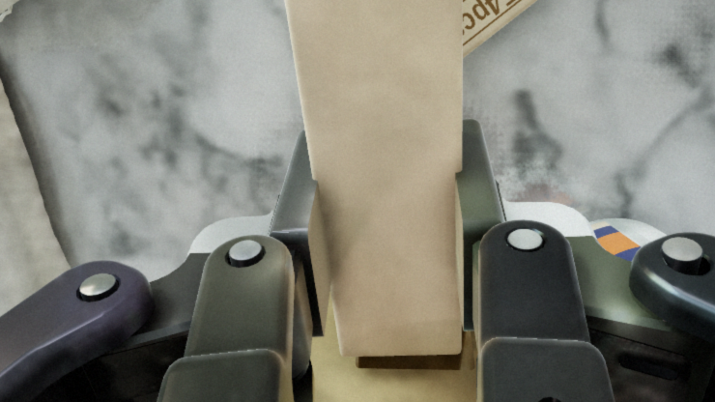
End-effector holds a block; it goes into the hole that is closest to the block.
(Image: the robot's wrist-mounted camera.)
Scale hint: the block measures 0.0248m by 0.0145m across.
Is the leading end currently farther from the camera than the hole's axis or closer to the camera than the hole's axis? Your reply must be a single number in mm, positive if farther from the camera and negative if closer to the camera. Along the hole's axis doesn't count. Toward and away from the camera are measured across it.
-2.0

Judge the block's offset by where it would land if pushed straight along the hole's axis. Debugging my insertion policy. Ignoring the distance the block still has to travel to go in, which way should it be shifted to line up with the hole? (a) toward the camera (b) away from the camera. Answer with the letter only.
b

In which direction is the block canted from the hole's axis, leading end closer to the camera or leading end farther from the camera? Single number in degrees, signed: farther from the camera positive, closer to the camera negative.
-5

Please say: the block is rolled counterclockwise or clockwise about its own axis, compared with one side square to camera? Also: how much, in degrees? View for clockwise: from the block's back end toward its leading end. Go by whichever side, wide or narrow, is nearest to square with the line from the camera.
3 degrees clockwise

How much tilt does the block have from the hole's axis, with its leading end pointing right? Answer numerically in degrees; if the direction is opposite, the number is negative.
+5

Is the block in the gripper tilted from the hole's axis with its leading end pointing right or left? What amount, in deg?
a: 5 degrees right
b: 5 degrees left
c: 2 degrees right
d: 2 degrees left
a

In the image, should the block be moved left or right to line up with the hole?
Right

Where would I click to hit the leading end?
(400, 331)

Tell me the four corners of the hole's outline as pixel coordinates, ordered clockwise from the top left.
(357, 312), (468, 314), (475, 370), (355, 368)

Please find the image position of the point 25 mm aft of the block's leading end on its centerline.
(393, 239)

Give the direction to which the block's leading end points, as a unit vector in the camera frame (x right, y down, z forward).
[0.09, 0.82, 0.57]

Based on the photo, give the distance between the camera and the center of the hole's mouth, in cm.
14.2 cm

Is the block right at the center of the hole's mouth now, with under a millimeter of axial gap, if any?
no

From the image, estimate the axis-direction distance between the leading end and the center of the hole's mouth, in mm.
5.2

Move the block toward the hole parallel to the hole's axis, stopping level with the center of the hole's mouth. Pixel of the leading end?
(399, 346)

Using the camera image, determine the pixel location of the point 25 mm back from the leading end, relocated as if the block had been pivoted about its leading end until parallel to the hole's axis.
(404, 247)

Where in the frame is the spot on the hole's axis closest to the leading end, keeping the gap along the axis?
(415, 325)
